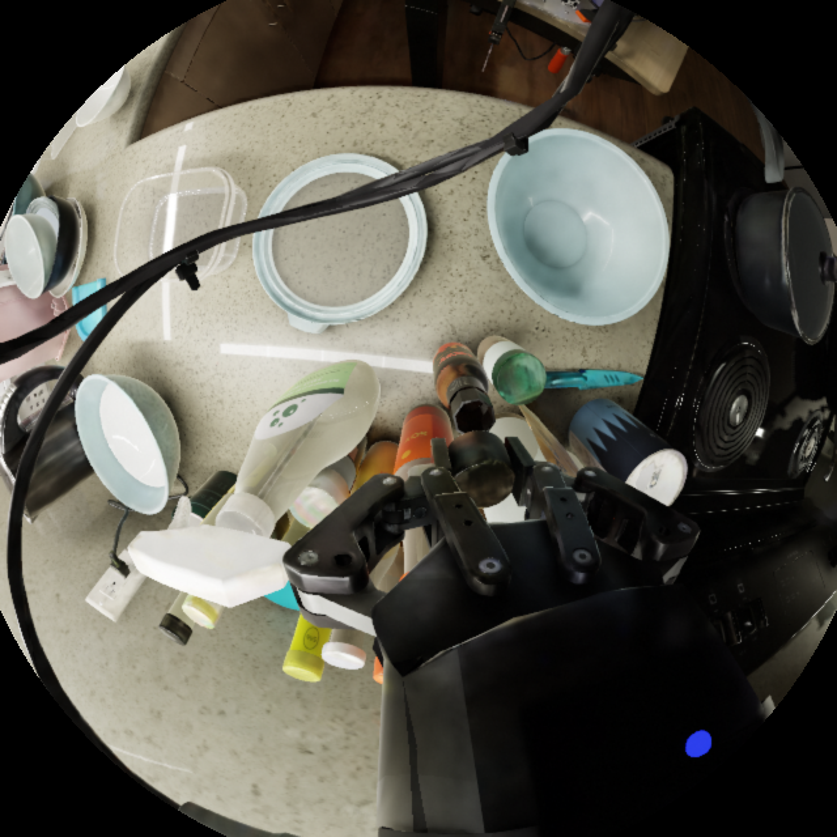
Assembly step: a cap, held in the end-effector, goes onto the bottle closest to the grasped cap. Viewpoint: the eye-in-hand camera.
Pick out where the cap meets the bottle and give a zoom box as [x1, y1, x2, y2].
[380, 370, 530, 520]
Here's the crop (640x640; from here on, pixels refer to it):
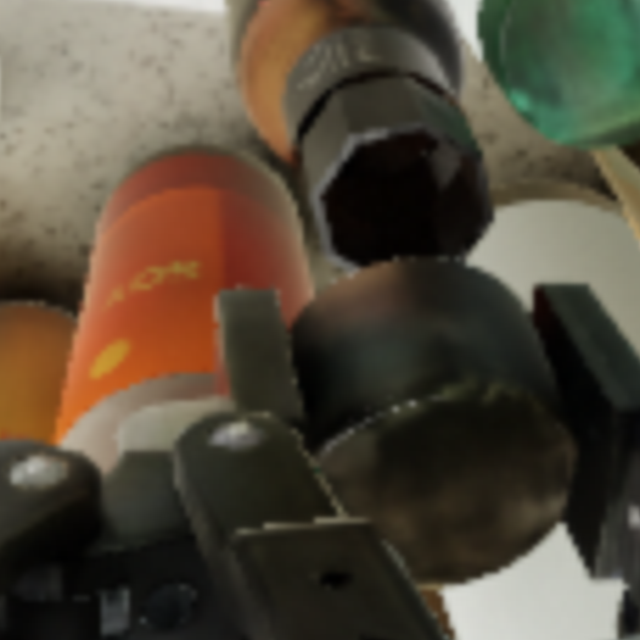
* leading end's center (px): (407,363)
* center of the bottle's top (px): (403,206)
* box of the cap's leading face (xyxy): [275, 255, 536, 459]
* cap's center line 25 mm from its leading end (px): (438,502)
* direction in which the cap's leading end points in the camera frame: [-0.01, -0.54, 0.84]
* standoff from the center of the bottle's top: 36 mm
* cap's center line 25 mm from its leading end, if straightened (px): (436,475)
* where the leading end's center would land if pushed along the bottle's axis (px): (374,244)
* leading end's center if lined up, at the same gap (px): (442,320)
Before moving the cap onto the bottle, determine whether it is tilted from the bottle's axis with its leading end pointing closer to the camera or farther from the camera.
closer
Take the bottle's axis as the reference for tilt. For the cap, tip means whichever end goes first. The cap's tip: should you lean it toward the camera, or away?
away
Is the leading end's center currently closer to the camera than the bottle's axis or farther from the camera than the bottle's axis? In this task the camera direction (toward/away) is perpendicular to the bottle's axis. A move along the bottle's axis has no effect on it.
farther
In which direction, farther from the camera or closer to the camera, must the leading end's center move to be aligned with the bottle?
closer
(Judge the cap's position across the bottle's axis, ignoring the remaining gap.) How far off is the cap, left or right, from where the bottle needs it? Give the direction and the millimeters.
6 mm left
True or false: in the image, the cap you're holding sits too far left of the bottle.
True
